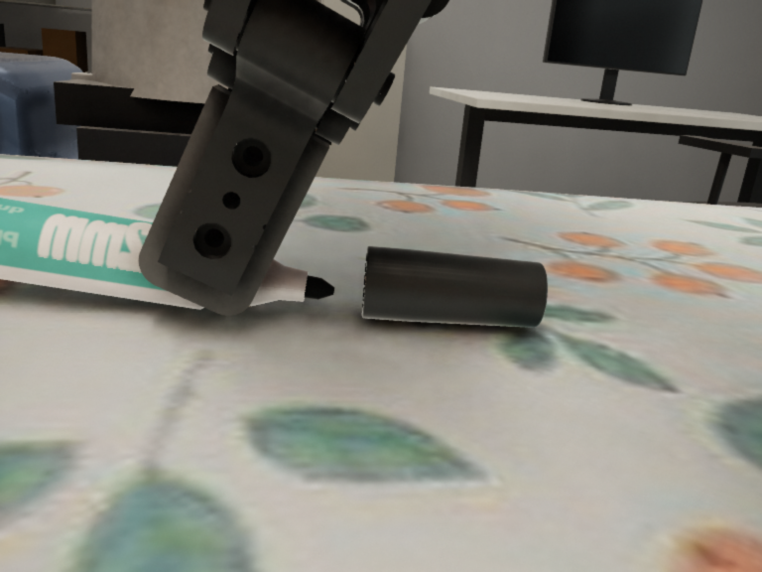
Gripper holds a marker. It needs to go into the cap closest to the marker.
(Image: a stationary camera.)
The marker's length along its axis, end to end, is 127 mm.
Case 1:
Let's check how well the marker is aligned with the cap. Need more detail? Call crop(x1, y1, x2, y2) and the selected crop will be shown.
crop(240, 230, 410, 400)
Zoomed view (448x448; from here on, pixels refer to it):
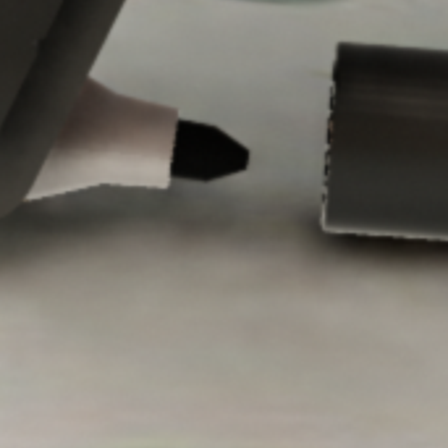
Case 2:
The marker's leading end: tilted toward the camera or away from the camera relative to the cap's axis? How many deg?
Away, 2.4°
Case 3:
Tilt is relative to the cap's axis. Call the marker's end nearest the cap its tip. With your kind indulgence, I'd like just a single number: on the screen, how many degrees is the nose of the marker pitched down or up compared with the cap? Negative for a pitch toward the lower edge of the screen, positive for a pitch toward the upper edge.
-4.7°
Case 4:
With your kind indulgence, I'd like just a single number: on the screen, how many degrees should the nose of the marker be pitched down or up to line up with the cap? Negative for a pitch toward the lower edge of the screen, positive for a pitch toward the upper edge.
+4.7°
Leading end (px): [248, 159]
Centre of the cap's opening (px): [328, 136]
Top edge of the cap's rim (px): [334, 55]
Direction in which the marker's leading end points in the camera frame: [0.98, 0.16, 0.09]
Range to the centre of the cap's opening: 14.0 cm
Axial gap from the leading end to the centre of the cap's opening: 6.3 mm
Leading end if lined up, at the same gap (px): [250, 130]
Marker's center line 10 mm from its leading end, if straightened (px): [122, 150]
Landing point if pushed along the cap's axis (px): [326, 165]
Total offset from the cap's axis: 2.4 mm
